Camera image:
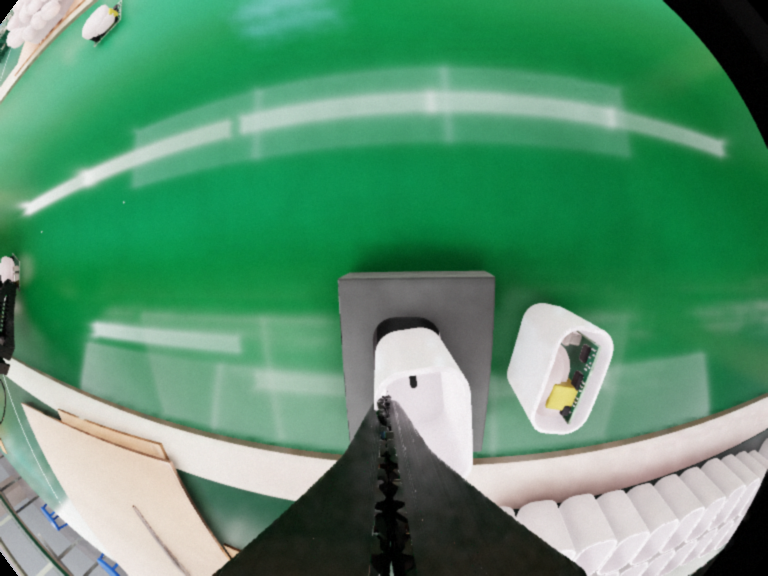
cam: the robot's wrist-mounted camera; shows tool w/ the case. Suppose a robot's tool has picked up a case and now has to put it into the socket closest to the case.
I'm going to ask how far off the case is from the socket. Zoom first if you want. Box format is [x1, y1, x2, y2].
[310, 280, 520, 490]
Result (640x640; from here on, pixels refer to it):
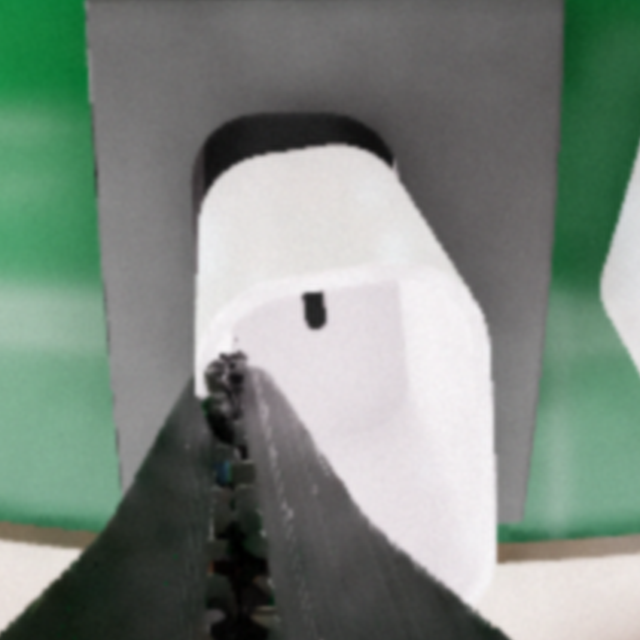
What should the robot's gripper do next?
Swing the case's rear end 8° left, pivoting on its leading end. Twist it 7° clockwise, as seen from its rear end. Move the case 3.0 mm left and 2.9 mm towards the camera. Then guide it straight in.
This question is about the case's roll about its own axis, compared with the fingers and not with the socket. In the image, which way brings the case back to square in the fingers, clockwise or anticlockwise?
clockwise
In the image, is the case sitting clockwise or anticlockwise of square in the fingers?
anticlockwise
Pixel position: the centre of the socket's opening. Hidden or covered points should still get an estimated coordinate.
(295,273)
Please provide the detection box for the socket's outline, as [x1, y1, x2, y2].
[191, 112, 397, 415]
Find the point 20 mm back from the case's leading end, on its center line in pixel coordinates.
(331,376)
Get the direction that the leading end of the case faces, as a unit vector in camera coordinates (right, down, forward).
[-0.01, -0.13, 0.99]
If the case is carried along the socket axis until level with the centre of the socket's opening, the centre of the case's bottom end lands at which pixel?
(315,294)
